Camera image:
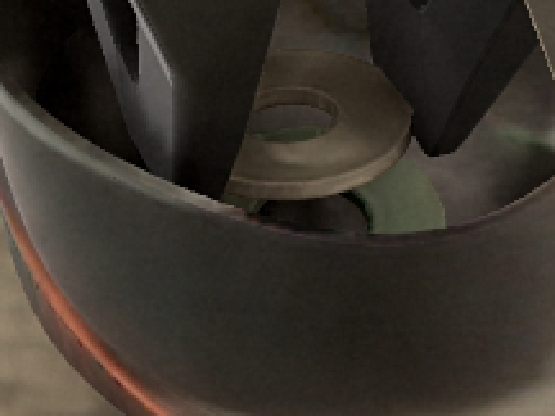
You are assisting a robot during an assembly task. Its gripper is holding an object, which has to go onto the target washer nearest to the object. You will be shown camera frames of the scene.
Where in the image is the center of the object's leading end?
(289, 132)

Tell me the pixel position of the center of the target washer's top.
(310, 218)

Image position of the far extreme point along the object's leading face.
(294, 65)

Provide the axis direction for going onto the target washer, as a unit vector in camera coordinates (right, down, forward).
[-0.01, 0.71, 0.70]

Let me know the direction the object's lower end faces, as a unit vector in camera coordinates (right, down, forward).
[0.06, 0.83, 0.56]

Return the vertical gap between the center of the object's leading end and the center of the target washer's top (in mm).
15 mm

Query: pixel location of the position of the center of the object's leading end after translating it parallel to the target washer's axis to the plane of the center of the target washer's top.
(285, 242)

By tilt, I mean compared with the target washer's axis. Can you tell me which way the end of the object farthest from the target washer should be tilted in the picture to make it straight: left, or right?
Right

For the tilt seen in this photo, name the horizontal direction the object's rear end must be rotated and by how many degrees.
Right, 4°

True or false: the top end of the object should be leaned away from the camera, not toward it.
False

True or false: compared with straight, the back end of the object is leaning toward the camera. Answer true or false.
false

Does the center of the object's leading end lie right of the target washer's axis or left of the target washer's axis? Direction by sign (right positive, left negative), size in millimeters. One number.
-2

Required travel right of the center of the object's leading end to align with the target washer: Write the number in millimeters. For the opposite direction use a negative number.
2

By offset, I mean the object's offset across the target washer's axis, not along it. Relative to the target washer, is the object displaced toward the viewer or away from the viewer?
Toward the viewer

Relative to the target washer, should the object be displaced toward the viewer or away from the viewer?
Away from the viewer
